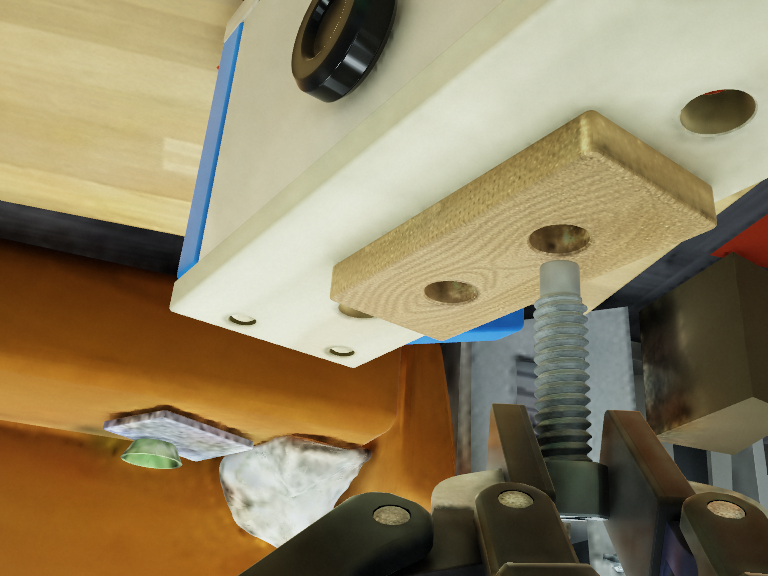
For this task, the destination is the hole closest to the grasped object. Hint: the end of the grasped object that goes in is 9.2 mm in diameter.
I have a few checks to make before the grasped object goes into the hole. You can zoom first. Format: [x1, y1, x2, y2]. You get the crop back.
[460, 170, 700, 410]
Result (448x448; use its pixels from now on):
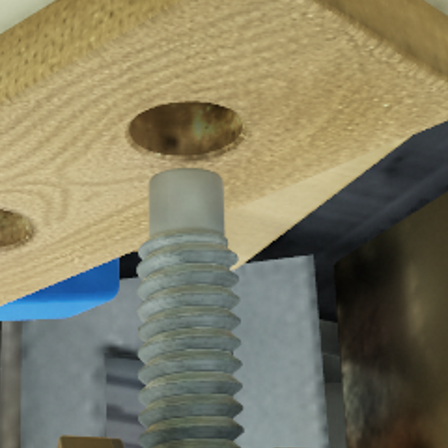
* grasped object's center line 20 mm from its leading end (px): (189, 348)
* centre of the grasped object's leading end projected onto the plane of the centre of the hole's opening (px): (183, 124)
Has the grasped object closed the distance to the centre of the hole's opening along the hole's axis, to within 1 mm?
no
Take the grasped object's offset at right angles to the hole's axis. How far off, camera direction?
1.8 mm too close to the camera.
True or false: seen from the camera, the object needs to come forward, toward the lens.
False
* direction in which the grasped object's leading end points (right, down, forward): [0.05, -0.95, 0.31]
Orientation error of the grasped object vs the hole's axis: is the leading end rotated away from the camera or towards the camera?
towards
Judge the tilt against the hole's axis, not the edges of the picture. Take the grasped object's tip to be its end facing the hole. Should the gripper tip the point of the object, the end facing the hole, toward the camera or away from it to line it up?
Away from it
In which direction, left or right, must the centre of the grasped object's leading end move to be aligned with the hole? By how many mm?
0.2 mm right
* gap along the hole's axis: 7.1 mm
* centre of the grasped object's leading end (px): (185, 178)
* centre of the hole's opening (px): (185, 132)
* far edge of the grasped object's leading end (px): (186, 190)
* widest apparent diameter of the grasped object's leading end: 75 px
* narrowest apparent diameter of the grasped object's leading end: 25 px
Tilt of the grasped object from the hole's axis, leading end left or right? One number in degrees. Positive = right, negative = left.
+1
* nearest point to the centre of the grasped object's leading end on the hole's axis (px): (187, 185)
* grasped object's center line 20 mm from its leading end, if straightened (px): (191, 339)
